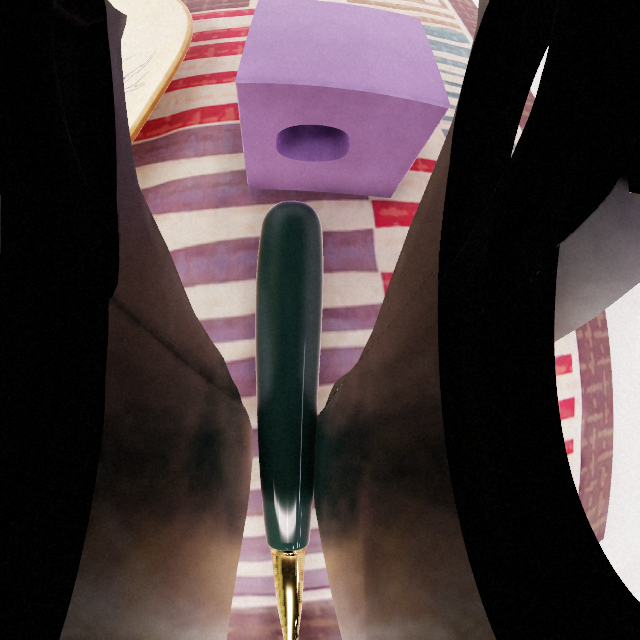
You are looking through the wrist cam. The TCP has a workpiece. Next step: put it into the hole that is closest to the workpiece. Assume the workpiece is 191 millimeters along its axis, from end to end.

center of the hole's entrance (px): (313, 144)
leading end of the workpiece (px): (292, 204)
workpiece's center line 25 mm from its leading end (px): (289, 299)
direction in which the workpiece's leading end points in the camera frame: [0.01, -0.99, 0.16]
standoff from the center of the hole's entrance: 19.8 mm
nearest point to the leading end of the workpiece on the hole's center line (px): (311, 203)
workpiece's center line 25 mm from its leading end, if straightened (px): (289, 299)
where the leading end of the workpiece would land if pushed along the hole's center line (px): (295, 144)
